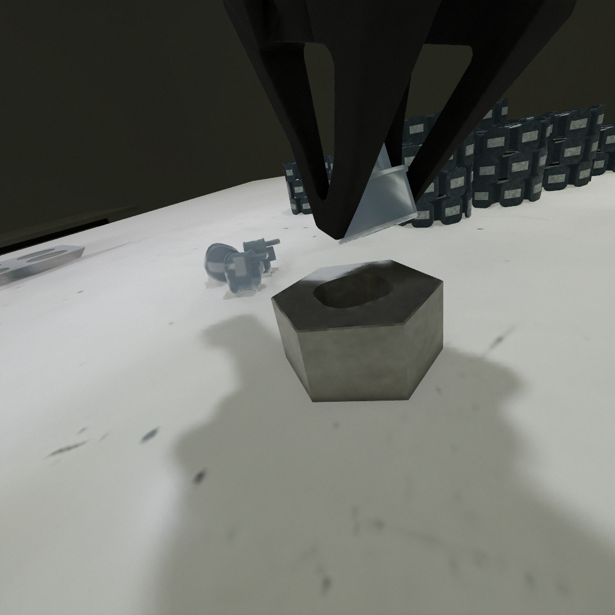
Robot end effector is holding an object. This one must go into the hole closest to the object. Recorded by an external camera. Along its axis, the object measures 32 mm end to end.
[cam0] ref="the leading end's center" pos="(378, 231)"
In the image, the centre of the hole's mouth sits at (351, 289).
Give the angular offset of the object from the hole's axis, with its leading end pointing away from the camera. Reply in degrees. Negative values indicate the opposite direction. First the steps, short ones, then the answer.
If it were straight, the object would be seen about 75° from end-on
It's seen about 91° from end-on
Its top leans 91 - 75 = 16° farther from the camera, so its leading end points closer to the camera
Answer: -16
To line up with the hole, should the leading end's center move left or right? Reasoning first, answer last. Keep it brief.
Leading end at (378, 231), hole at (351, 289)
Gap along the axis ≈ 24.8 mm
Pushed straight in, it lands at (383, 286)
Its miss has a component of 31.5 px right
Scale that way ≈ 2.29 px/mm
Offset = 31.5 / 2.29 = 13.8 mm
Answer: Left
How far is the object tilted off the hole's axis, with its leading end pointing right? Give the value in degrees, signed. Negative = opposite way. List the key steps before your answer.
Leading end at (378, 231)
10 mm back along its center line: (371, 207)
If it were straight, that would be at (376, 206)
The difference has a component of 5.2 px left
At about 2.59 px/mm, that's 5.2 / 2.59 = 2.0 mm
Its top leans asin(2.0 / 10) = 12° that way, so its leading end points right
Answer: 12
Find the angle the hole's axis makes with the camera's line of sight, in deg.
66
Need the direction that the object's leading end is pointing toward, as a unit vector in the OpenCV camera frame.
[0.33, 0.93, 0.14]
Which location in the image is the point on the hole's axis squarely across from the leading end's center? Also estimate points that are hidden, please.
(344, 235)
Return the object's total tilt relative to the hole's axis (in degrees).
20
